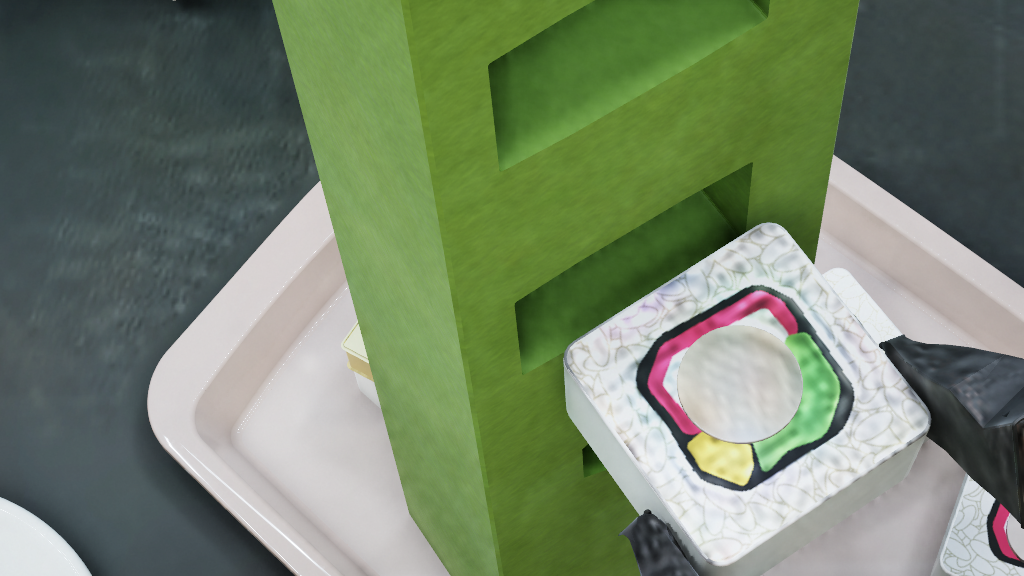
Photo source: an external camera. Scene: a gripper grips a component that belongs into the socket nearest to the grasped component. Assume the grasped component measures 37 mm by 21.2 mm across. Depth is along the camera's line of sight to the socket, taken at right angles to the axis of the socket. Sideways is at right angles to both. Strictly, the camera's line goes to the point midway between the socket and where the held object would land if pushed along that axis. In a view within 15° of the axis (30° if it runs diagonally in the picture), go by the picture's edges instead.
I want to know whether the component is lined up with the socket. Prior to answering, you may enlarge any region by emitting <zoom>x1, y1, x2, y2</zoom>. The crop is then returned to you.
<zoom>430, 76, 930, 576</zoom>
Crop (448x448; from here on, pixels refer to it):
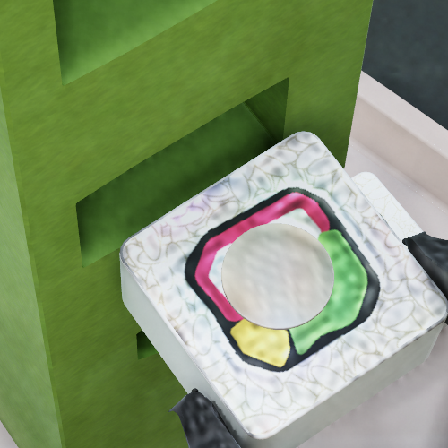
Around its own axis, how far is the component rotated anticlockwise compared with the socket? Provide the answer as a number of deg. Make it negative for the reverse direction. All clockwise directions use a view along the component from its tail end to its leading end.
2
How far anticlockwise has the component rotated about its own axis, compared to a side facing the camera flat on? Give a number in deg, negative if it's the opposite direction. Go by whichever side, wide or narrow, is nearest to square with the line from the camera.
-15
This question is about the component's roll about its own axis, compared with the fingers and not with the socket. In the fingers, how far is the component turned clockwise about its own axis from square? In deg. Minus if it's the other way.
2
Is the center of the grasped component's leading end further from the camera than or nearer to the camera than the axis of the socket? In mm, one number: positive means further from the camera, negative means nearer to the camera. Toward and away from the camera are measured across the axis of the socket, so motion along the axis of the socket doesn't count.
3.3
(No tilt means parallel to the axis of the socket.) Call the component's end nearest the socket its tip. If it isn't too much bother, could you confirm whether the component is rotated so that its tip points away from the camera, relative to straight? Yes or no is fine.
No
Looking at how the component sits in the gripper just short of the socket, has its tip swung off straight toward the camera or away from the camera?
Its tip has swung 5° toward the camera.
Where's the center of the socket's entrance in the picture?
(184, 174)
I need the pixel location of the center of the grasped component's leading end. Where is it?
(209, 209)
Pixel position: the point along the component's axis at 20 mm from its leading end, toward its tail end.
(283, 307)
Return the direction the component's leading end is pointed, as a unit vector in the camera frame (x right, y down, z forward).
[-0.55, -0.76, 0.35]
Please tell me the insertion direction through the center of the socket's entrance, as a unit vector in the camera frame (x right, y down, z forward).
[-0.54, -0.73, 0.43]
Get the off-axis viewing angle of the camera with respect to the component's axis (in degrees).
73
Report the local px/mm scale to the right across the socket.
6.3
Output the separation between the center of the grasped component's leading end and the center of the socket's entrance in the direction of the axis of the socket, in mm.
6.1
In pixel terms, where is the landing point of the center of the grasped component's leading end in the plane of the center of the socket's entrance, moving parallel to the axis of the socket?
(187, 181)
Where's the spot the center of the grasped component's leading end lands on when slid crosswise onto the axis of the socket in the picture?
(205, 202)
